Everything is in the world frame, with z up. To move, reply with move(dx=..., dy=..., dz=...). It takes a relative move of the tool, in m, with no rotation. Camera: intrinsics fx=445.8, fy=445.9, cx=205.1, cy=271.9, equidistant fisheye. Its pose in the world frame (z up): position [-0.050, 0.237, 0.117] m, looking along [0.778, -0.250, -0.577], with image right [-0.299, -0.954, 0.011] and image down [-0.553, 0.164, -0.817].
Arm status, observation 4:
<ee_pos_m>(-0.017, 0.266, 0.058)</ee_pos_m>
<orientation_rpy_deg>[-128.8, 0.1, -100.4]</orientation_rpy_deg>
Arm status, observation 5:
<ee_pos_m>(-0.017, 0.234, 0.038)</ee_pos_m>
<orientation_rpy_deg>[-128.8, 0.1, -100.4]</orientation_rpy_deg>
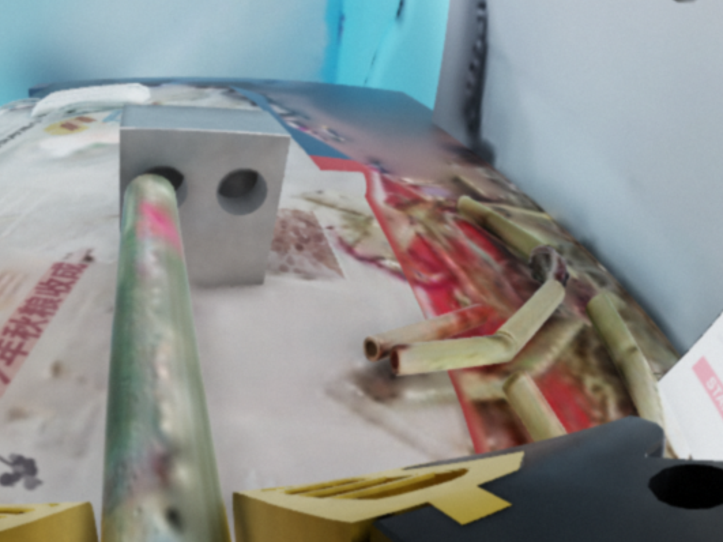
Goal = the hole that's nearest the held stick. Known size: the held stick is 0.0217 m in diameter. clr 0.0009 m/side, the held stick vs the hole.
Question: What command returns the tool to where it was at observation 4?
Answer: move(dx=0.000, dy=0.032, dz=0.020)
